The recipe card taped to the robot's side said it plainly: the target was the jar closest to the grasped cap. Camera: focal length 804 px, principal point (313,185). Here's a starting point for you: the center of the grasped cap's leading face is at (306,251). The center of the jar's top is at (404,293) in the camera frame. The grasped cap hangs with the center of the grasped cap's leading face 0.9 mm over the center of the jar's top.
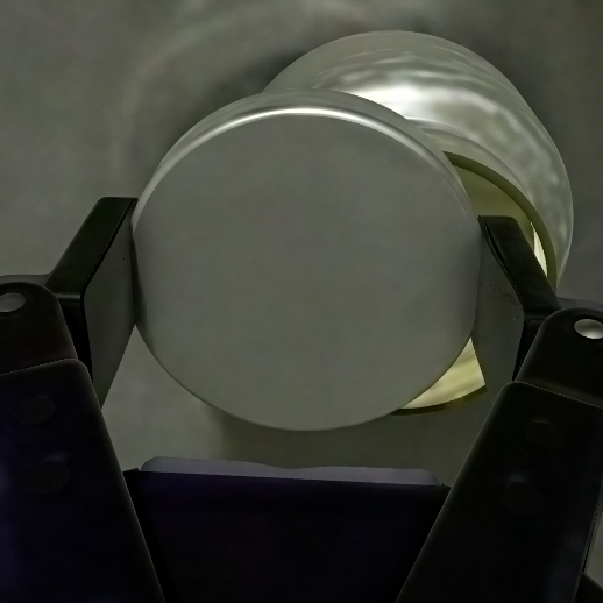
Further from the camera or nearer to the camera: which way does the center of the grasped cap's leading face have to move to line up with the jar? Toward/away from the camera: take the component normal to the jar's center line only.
Further
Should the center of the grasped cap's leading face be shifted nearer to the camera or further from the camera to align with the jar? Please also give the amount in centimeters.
1.1 cm further
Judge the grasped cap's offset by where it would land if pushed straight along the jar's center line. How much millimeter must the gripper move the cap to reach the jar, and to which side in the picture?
18 mm to the right
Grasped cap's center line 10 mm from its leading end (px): (304,276)
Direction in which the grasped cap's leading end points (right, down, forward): [0.02, -0.36, 0.93]
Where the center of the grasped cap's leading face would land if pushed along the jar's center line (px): (306,249)
